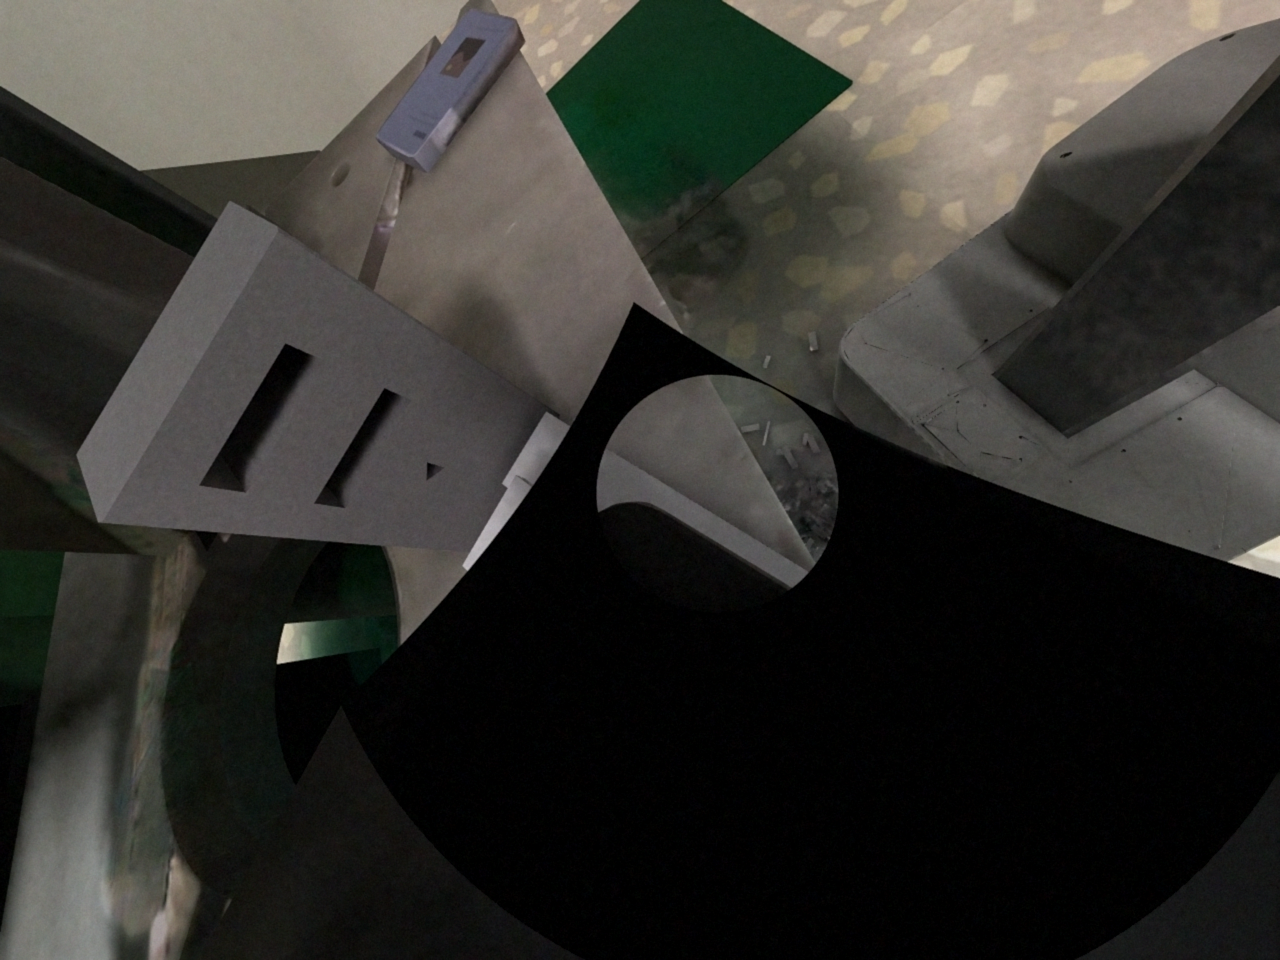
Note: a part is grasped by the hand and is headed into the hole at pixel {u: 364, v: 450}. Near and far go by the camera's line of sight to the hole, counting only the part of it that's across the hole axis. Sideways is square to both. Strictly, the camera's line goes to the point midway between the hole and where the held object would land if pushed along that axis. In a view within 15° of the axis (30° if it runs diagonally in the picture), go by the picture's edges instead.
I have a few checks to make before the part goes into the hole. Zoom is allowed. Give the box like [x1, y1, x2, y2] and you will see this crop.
[230, 220, 620, 610]
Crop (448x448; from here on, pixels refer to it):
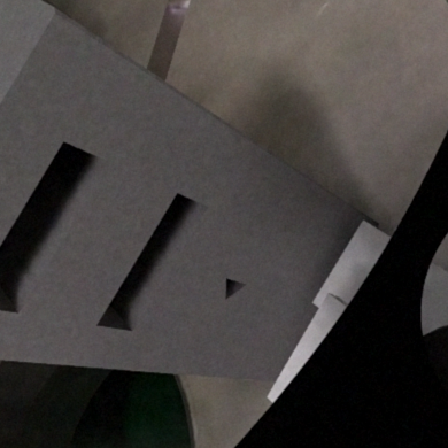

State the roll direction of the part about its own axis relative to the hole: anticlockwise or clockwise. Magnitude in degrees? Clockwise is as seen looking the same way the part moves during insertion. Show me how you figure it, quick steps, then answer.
Across its leading end, its midline runs from (272, 397) to (332, 294)
Matched to the hole, that would run from (270, 397) to (334, 294)
So it's rolled about 2° anticlockwise
Answer: anticlockwise, 2°

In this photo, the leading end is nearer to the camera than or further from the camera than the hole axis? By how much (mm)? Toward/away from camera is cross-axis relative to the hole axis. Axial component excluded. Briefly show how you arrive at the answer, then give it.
Leading end at (302, 345), hole at (154, 264)
Gap along the axis ≈ 34.1 mm
Pushed straight in, it lands at (240, 292)
Its miss has a component of 76.0 px further from the camera
Scale that way ≈ 2.82 px/mm
Offset = 76.0 / 2.82 = 27.0 mm
Answer: further, 27.0 mm

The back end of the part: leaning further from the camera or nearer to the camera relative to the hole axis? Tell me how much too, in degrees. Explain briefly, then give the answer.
Leading end at (302, 345)
10 mm back along its center line: (323, 364)
If it were straight, that would be at (323, 364)
The difference has a component of 0.5 px further from the camera
At about 2.04 px/mm, that's 0.5 / 2.04 = 0.2 mm
Its back end leans asin(0.2 / 10) = 1° that way, so its leading end points nearer to the camera
Answer: further, 1°
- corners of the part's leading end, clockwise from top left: (328, 292), (337, 295), (277, 397), (266, 397)
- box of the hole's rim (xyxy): [96, 192, 208, 331]
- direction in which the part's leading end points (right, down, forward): [-0.77, -0.49, 0.42]
